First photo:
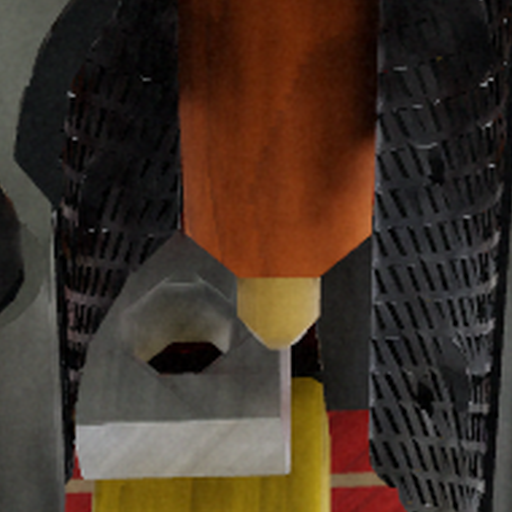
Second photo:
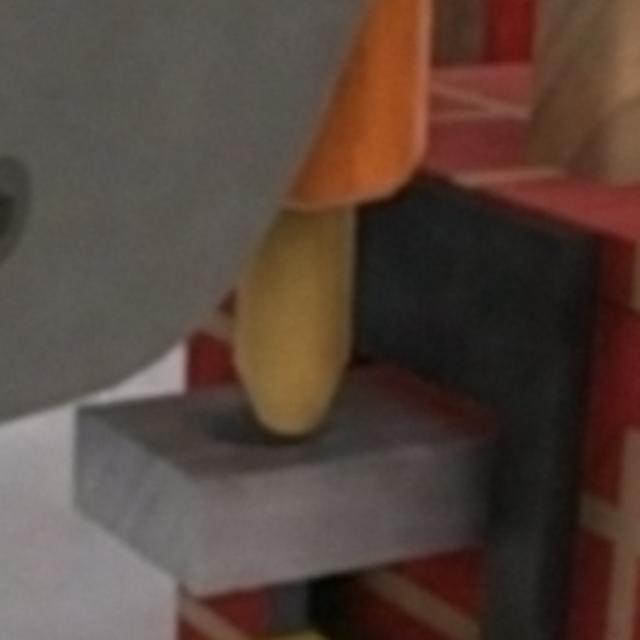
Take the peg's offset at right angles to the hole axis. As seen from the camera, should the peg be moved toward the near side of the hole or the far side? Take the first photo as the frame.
far
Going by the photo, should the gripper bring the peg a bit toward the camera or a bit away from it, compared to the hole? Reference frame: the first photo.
A bit away from the camera, 4.2 mm.
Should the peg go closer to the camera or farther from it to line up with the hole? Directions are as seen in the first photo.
Farther
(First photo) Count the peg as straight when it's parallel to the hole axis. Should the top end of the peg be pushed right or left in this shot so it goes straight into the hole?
Left.
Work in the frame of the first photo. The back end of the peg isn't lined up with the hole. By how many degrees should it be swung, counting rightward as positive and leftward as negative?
-4°
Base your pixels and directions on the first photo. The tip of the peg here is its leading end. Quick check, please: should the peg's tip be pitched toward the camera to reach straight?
Yes
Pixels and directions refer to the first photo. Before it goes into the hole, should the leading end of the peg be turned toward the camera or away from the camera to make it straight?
toward
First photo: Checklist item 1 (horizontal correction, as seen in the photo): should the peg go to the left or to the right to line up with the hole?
Left
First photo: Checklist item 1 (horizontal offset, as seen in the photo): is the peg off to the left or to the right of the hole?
Right
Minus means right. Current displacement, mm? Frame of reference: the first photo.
-7.3 mm
